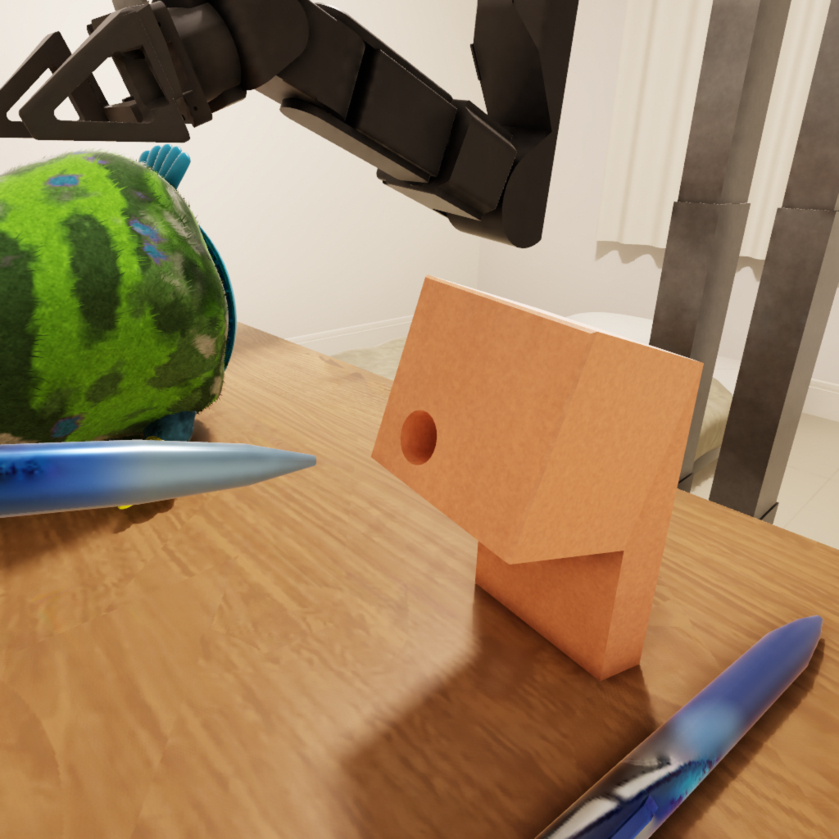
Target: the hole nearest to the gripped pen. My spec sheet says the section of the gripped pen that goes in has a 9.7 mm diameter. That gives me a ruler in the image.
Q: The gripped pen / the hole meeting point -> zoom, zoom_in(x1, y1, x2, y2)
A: zoom_in(130, 290, 550, 710)
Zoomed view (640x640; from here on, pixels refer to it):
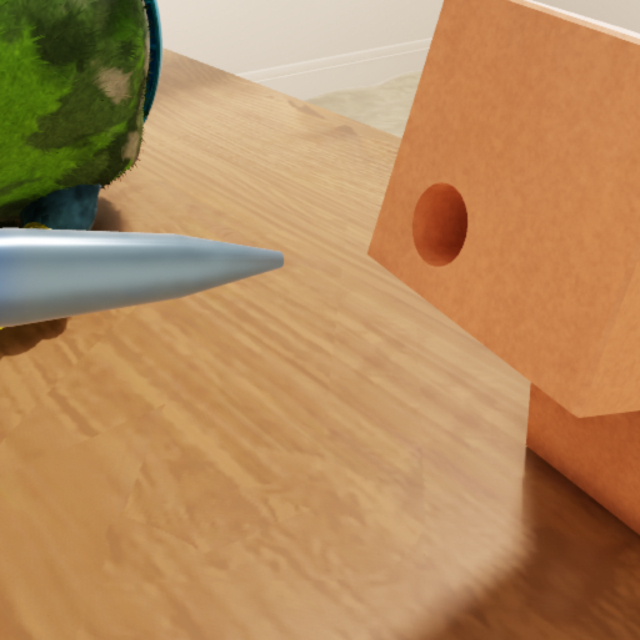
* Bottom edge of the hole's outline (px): [436, 267]
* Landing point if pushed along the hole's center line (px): [459, 265]
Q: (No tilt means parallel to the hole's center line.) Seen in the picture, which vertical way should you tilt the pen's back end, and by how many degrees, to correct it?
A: Up, 5°
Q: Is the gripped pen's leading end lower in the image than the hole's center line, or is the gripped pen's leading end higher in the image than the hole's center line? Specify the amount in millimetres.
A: Lower, 5.7 mm
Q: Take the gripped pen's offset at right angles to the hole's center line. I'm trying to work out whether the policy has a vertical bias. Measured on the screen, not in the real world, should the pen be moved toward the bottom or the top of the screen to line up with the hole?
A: Top
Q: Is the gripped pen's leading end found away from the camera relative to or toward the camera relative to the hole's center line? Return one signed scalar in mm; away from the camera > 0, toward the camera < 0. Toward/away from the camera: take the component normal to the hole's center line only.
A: -4.9
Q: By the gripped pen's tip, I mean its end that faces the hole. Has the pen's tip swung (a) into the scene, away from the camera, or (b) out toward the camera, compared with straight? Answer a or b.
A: b
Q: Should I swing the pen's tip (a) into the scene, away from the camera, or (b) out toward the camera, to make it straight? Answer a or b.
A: a
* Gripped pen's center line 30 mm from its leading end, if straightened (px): [16, 250]
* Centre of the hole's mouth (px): [439, 224]
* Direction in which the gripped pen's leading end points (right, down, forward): [0.78, -0.02, 0.63]
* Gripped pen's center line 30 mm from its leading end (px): [12, 277]
